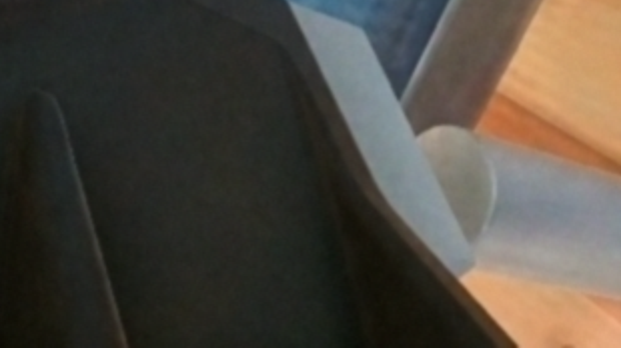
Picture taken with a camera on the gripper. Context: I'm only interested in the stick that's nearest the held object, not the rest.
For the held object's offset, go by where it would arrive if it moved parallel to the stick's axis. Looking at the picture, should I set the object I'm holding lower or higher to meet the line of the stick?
higher
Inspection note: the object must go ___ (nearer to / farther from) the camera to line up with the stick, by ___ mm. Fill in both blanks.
Farther from, 2.8 mm
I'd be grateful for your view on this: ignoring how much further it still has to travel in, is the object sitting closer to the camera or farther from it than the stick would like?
closer
